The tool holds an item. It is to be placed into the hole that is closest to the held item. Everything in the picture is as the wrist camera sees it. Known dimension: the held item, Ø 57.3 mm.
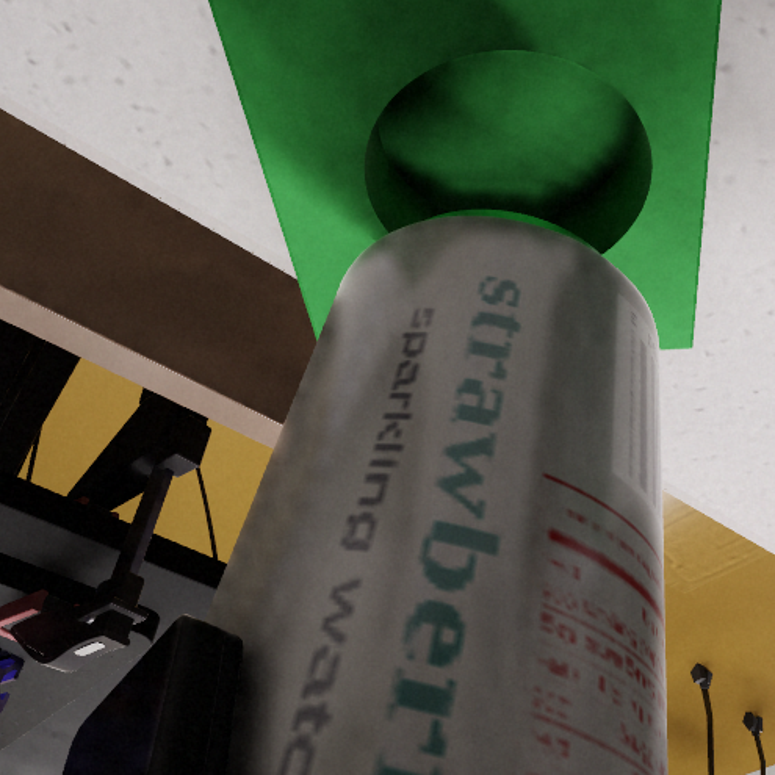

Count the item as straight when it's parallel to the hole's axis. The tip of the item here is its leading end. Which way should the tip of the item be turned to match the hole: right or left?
Left

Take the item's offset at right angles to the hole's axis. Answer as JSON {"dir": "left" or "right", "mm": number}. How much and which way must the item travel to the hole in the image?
{"dir": "right", "mm": 1.7}

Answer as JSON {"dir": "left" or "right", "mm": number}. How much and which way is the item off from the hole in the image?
{"dir": "left", "mm": 1.7}

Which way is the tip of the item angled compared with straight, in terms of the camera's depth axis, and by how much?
Toward the camera, 5°

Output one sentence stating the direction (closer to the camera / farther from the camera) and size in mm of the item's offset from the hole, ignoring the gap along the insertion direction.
The item is 10.3 mm farther from the camera.

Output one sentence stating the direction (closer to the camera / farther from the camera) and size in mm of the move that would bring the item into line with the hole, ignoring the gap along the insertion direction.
Move it 10.3 mm closer to the camera.

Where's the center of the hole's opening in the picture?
(507, 179)

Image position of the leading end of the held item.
(500, 298)

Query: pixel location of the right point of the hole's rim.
(651, 176)

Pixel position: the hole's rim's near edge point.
(505, 50)

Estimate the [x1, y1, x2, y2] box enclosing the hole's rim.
[364, 50, 652, 283]

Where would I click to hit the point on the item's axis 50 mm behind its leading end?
(447, 582)

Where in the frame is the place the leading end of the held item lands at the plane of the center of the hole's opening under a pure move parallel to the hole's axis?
(499, 218)
